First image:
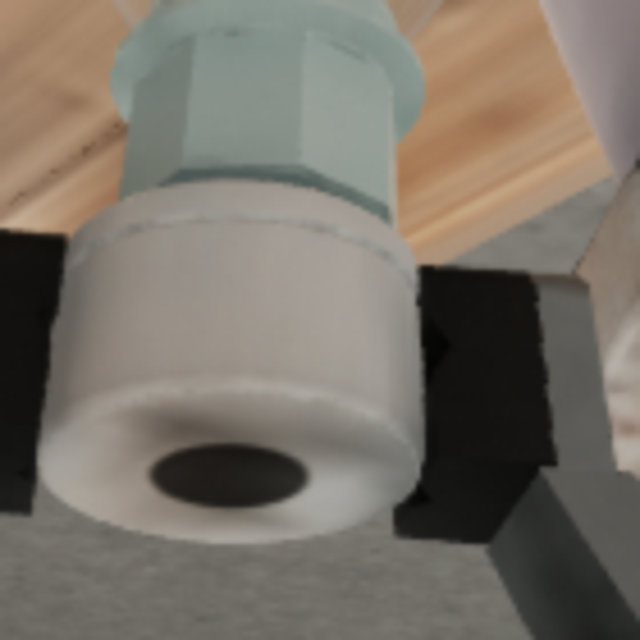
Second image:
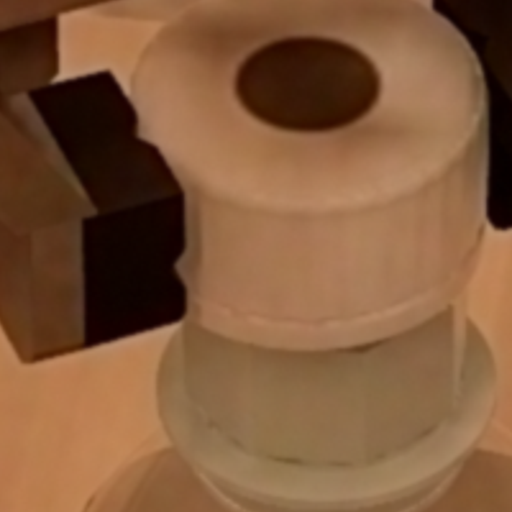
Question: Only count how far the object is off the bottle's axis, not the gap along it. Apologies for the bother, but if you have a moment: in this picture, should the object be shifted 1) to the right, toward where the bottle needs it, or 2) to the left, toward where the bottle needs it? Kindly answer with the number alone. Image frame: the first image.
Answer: 1
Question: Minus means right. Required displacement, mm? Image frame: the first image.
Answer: -2 mm
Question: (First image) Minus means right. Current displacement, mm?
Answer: 2 mm
